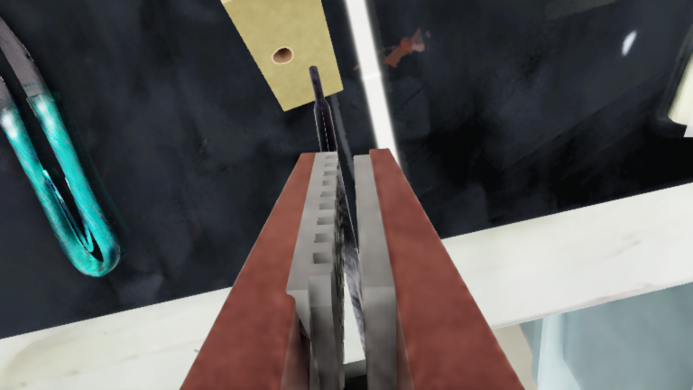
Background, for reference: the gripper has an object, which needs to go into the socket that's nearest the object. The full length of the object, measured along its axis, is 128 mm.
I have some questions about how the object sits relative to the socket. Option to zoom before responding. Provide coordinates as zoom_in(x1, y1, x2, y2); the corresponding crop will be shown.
zoom_in(140, 0, 370, 230)
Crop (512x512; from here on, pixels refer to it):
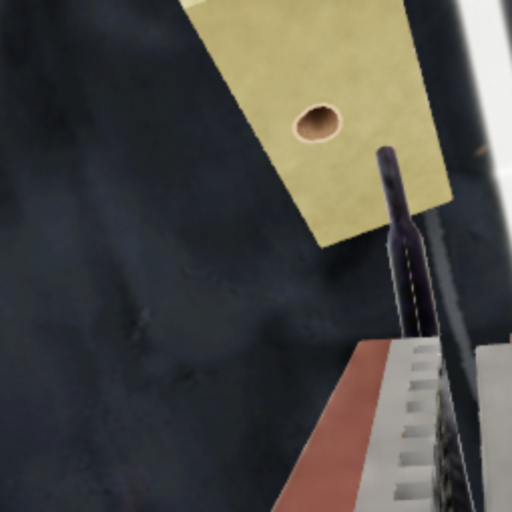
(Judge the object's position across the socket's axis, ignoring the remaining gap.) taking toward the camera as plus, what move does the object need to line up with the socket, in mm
-9.1 mm
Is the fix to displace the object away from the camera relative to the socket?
Yes
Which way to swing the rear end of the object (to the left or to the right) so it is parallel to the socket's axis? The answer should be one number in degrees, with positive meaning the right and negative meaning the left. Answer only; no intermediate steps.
6
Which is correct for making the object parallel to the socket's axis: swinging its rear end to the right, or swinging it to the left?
right
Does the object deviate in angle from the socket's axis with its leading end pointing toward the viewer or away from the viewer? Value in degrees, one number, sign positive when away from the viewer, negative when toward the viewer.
-6
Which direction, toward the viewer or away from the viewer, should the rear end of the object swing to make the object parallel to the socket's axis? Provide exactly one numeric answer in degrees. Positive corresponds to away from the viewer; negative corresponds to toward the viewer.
-6
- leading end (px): (385, 151)
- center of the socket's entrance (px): (318, 123)
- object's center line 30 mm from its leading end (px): (447, 432)
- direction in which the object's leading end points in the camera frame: [-0.22, -0.95, 0.22]
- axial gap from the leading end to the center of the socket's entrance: 13.6 mm
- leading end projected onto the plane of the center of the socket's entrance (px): (349, 51)
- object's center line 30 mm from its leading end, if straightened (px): (477, 413)
